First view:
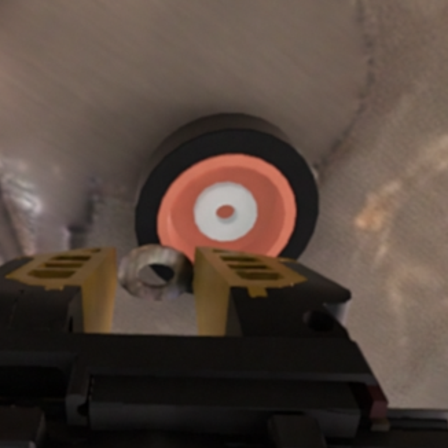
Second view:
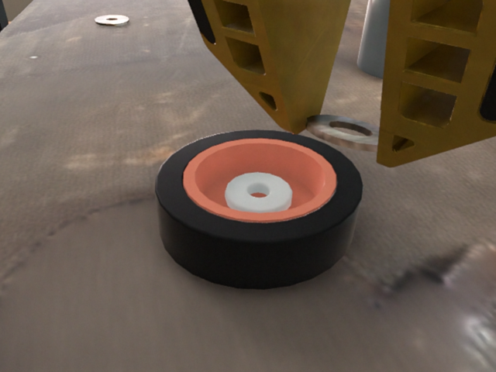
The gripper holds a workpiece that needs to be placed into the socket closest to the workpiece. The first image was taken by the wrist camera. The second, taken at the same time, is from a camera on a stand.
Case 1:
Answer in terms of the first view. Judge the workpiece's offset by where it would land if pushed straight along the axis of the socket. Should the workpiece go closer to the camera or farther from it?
Closer
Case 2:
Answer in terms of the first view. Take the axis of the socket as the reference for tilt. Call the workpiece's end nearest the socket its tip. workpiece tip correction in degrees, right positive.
-2
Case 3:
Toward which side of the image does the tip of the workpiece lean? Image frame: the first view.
Right
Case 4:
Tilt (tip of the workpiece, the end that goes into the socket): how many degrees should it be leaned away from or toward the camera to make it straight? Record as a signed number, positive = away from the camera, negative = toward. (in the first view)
12°
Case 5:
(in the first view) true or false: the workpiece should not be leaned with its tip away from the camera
false
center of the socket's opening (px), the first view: (226, 222)
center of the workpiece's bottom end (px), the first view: (156, 271)
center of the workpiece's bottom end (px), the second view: (348, 134)
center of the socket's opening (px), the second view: (260, 173)
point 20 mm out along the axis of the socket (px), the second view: (263, 120)
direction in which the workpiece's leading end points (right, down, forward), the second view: [-0.17, 0.89, 0.42]
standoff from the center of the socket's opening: 21 mm
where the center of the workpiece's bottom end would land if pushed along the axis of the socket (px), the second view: (337, 192)
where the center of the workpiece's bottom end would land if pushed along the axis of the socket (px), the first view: (156, 239)
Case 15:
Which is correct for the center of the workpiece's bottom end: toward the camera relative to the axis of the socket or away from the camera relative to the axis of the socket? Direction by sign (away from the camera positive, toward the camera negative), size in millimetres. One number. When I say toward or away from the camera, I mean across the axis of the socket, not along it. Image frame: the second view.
-6
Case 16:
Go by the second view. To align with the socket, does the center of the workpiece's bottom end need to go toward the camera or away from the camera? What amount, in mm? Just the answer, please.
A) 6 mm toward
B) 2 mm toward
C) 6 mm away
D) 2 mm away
C
